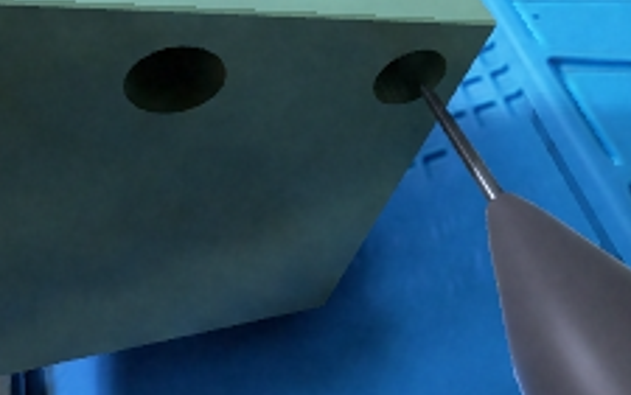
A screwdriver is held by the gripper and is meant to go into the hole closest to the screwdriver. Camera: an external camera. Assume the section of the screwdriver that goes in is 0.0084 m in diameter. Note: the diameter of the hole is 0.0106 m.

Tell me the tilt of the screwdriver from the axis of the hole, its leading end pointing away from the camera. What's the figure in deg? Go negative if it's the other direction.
19
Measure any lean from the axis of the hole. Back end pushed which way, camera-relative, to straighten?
Away from the camera.
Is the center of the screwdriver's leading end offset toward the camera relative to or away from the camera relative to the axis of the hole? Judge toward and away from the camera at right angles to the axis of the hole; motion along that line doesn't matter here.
away
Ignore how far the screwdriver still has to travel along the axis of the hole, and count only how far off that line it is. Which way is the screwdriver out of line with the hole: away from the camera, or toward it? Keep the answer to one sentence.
It is out of line away from the camera.
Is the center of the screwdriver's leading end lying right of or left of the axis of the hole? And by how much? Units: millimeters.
right, 1.0 mm
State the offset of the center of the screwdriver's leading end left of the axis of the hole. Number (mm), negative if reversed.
-1.0
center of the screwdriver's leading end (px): (421, 83)
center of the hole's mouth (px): (410, 78)
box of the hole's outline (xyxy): [373, 49, 446, 104]
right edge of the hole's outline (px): (445, 59)
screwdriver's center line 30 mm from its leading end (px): (535, 256)
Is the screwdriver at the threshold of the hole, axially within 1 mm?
yes
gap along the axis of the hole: 0.7 mm
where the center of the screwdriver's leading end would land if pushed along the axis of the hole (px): (419, 79)
